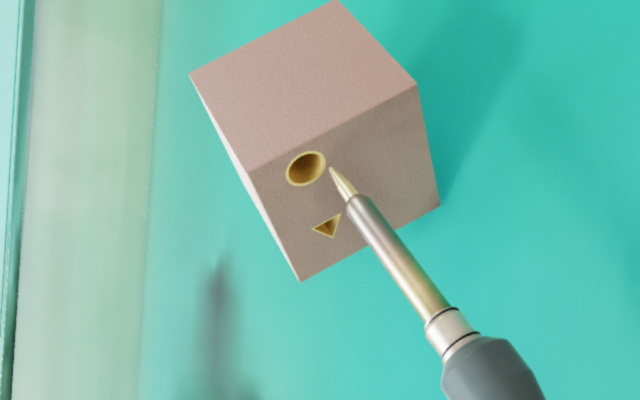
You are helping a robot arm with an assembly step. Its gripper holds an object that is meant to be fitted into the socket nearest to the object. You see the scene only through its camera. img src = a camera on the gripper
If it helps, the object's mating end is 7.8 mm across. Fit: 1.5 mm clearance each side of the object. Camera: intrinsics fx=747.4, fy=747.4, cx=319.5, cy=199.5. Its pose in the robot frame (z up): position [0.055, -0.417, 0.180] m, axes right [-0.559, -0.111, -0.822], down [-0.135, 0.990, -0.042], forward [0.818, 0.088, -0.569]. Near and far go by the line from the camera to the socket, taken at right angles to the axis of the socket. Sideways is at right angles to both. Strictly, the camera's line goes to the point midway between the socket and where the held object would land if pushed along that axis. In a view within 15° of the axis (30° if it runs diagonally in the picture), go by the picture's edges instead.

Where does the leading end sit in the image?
(330, 167)
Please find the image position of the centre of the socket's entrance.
(305, 168)
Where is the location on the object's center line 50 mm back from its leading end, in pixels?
(427, 299)
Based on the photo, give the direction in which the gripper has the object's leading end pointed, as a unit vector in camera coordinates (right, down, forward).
[-0.48, -0.69, 0.55]
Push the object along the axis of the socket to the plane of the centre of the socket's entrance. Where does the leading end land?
(324, 160)
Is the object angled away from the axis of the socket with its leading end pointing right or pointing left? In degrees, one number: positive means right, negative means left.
-0.9
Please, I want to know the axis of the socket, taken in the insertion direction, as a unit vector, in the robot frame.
[0.85, -0.52, 0.00]
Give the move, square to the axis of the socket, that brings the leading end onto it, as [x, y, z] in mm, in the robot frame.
[1.8, 3.0, 5.0]
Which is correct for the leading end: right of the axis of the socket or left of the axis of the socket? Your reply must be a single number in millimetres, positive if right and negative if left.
5.9
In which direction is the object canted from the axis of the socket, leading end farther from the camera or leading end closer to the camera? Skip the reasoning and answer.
closer
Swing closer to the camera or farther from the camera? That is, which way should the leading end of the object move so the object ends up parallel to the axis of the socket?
farther
